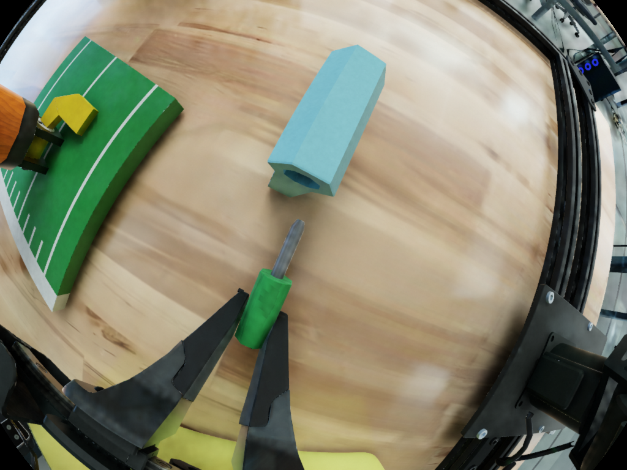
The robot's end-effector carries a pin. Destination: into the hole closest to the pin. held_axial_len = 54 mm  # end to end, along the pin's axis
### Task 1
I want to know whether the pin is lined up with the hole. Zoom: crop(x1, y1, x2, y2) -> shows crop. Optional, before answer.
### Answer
crop(190, 150, 410, 370)
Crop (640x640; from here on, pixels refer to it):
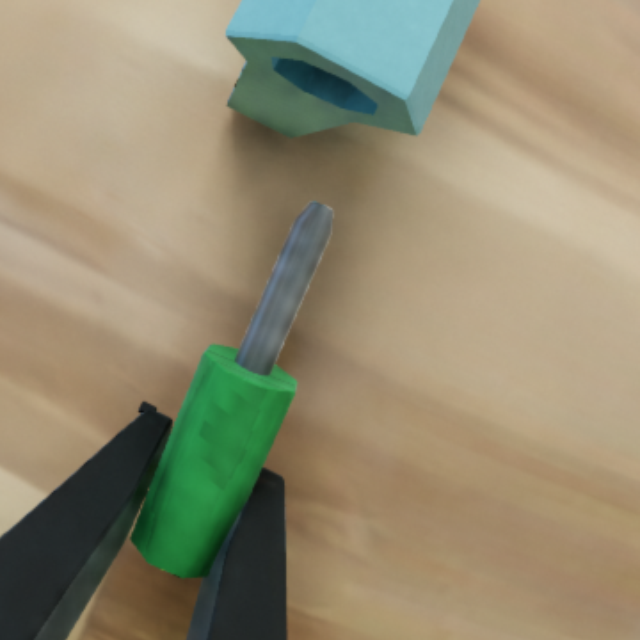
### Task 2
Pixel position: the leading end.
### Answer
[322, 204]
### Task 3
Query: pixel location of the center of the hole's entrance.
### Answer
[323, 86]
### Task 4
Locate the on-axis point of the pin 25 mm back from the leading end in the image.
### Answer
[247, 378]
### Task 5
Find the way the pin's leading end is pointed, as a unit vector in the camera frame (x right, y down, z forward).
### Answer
[0.41, -0.91, -0.06]
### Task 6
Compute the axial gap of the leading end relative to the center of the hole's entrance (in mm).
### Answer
12.4 mm
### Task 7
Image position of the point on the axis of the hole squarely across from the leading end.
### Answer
[279, 178]
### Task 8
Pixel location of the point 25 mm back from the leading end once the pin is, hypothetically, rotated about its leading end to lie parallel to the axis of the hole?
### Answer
[242, 381]
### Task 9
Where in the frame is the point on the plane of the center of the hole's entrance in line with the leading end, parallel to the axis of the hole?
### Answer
[362, 119]
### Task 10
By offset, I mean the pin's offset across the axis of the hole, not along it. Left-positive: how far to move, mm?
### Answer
6.1 mm
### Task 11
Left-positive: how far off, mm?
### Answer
-6.1 mm
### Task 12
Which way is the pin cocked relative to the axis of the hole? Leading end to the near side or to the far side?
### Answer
Near side
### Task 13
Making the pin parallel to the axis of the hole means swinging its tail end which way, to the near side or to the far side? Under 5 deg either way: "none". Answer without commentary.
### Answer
Near side
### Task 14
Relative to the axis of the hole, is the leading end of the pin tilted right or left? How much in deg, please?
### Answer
Left, 1 deg
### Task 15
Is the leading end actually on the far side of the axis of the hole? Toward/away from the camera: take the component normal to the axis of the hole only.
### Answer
Yes
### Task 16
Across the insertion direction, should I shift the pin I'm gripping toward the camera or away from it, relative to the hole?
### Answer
I should shift it toward the camera.
